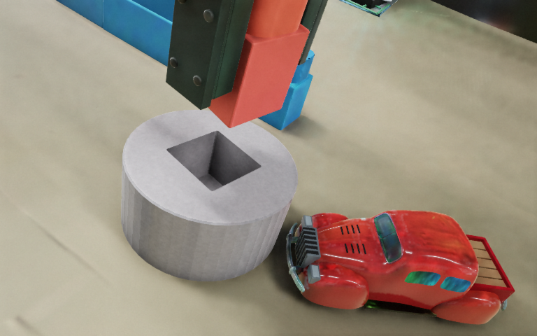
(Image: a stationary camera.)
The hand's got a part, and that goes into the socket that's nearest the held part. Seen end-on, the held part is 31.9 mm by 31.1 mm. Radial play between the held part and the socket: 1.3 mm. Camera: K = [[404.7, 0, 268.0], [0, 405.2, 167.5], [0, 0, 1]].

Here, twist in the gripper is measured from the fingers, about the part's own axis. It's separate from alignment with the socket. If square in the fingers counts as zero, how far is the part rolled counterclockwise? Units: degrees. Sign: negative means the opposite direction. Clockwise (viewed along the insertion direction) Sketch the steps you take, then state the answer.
Across its leading end, its midline runs from (211, 76) to (257, 118)
Square in the fingers, that would run from (208, 77) to (260, 117)
So it's rolled about 7° clockwise
Final answer: -7
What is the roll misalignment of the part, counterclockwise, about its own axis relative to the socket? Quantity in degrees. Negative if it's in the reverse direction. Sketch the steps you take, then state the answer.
Across its leading end, its midline runs from (211, 76) to (257, 118)
Matched to the socket, that would run from (210, 76) to (258, 118)
So it's rolled about 2° clockwise
Final answer: -2
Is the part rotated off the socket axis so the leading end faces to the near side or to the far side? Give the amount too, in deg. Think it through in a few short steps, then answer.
If it were straight, the part would be seen about 60° from end-on
It's seen about 55° from end-on
Its back end leans 60 - 55 = 5° to the near side, so its leading end points to the far side
Final answer: far side, 5°
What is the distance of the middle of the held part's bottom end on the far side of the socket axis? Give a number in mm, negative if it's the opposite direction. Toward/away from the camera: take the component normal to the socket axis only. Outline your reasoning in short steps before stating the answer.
Leading end at (233, 96), socket at (214, 158)
Gap along the axis ≈ 36.4 mm
Pushed straight in, it lands at (219, 159)
Its miss has a component of 0.3 px to the near side
Scale that way ≈ 1.27 px/mm
Offset = 0.3 / 1.27 = 0.2 mm
Final answer: -0.2
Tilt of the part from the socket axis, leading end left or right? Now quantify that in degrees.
left, 2°
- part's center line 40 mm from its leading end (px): (256, 11)
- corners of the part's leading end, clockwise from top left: (183, 83), (237, 69), (281, 109), (229, 129)
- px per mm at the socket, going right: 2.0
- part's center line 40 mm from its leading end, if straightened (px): (253, 6)
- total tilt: 6°
